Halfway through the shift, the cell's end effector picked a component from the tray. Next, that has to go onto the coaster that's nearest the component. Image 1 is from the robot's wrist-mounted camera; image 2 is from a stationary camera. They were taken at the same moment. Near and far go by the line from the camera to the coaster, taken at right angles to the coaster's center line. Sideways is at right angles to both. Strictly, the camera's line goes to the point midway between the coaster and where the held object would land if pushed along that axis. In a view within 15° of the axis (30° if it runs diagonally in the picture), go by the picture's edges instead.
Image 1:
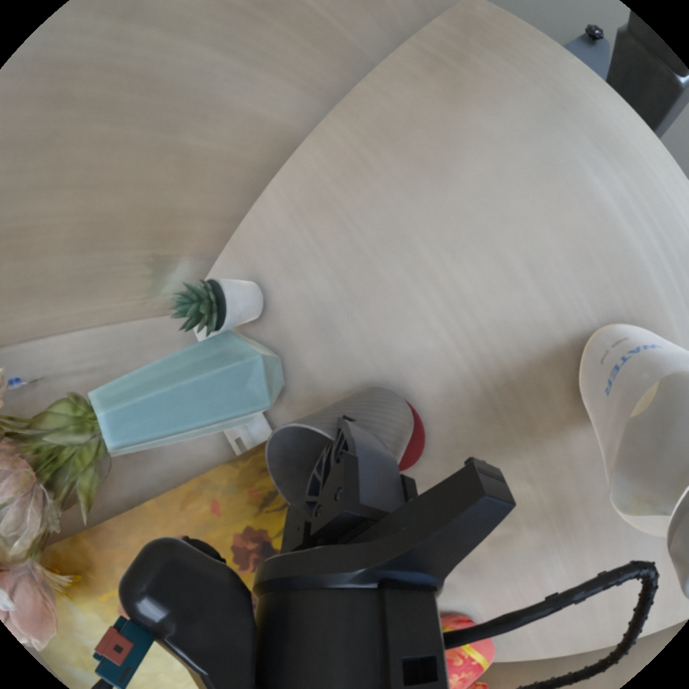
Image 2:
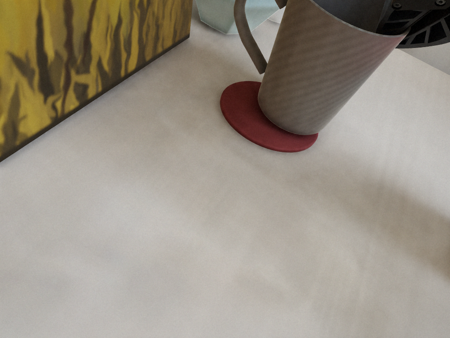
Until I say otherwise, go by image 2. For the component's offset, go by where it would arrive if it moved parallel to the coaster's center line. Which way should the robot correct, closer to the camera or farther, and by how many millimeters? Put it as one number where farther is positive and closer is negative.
-12.7 mm
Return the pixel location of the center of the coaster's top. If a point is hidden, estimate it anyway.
(270, 112)
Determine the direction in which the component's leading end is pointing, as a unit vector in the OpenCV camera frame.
[-0.30, 0.64, 0.71]
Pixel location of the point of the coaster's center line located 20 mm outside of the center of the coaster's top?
(280, 94)
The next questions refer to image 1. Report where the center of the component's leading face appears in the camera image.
(381, 417)
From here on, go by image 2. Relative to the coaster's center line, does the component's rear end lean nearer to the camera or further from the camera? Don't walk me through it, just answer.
Nearer
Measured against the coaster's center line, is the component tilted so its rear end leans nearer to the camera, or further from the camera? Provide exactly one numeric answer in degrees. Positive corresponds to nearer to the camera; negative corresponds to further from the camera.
3
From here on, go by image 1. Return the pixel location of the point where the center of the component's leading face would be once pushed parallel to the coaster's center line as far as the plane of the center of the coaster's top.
(383, 415)
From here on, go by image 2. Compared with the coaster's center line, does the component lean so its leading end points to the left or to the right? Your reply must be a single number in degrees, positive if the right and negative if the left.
-1
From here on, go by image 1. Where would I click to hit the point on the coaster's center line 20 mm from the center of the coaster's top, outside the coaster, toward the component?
(369, 442)
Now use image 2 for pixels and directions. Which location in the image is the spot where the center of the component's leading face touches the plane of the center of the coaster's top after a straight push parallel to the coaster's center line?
(289, 113)
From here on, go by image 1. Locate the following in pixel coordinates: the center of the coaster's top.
(379, 433)
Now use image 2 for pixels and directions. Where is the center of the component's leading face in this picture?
(291, 109)
